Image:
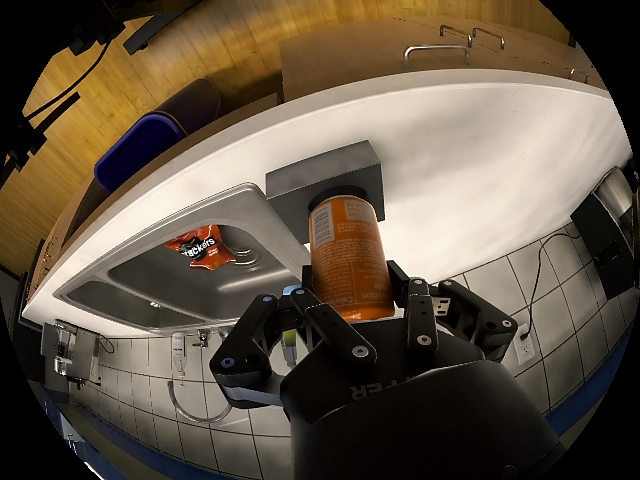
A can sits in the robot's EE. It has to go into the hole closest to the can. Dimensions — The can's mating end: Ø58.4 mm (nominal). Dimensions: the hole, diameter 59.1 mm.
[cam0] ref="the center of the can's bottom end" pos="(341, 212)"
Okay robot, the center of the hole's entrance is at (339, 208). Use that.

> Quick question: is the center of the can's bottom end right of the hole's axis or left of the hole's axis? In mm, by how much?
0.6 mm right

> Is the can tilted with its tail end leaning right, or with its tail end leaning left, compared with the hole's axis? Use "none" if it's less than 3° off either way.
left

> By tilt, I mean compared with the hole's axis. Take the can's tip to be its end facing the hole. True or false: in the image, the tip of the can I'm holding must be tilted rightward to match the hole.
False

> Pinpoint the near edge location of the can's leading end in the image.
(336, 194)

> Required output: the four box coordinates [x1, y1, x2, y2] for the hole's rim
[307, 184, 370, 227]

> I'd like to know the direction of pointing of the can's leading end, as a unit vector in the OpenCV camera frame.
[-0.06, -0.86, 0.51]

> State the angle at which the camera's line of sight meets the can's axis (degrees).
53.1

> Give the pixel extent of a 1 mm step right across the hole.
1.1

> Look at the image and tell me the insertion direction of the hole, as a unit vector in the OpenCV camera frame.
[-0.17, -0.84, 0.52]

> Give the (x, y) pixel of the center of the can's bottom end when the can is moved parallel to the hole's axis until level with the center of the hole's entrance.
(340, 208)
